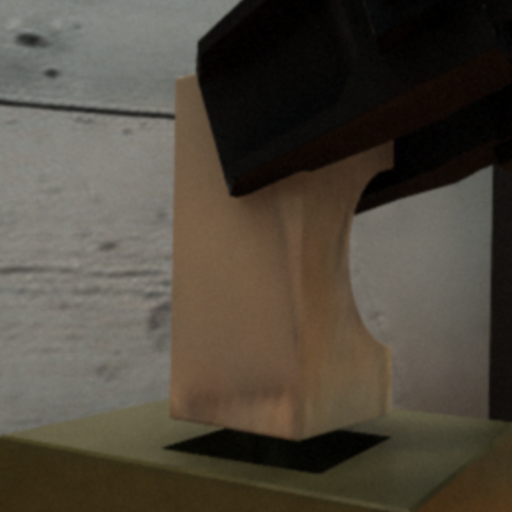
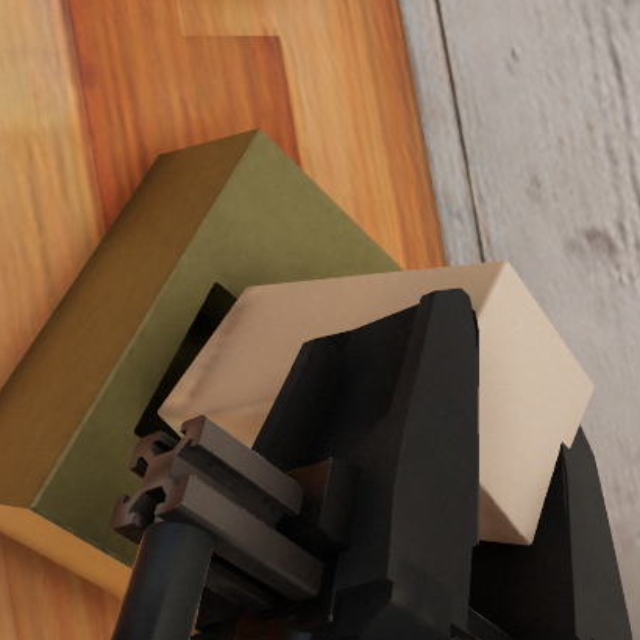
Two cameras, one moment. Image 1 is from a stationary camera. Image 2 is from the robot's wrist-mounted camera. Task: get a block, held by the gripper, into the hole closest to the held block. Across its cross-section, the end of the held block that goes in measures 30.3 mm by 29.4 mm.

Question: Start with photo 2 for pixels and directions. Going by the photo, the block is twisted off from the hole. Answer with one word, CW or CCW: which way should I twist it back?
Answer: CCW
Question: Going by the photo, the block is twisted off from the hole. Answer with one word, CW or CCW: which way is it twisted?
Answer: CW
